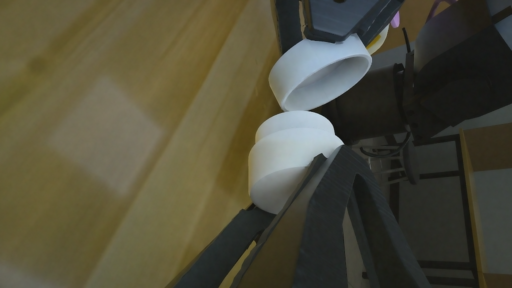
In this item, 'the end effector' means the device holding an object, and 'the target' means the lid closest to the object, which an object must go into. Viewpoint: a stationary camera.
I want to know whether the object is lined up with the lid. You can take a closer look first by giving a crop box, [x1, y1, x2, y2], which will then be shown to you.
[180, 0, 410, 230]
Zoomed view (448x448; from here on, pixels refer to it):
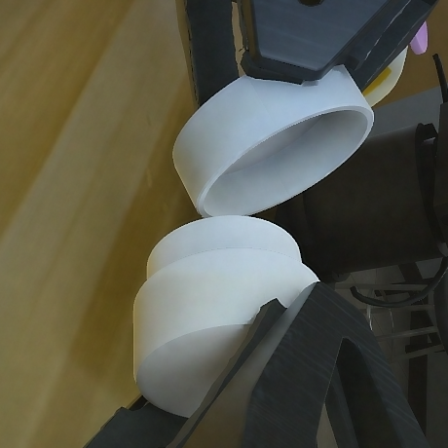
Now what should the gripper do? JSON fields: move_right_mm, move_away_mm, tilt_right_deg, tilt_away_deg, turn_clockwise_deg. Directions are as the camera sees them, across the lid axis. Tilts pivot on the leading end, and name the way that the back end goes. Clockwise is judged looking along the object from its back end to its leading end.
{"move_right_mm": 17.9, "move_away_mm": -9.5, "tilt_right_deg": 14, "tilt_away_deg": 26, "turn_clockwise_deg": 0}
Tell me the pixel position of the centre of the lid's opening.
(284, 169)
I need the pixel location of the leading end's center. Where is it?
(222, 267)
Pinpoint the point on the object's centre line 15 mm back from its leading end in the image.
(230, 334)
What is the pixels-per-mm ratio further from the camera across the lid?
2.0
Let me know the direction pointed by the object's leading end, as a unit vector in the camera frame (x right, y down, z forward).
[-0.02, -0.80, 0.61]
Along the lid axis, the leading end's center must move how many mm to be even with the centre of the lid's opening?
8 mm
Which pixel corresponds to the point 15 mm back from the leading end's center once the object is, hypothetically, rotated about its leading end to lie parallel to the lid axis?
(258, 338)
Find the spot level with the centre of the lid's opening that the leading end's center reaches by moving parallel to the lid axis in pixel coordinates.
(204, 231)
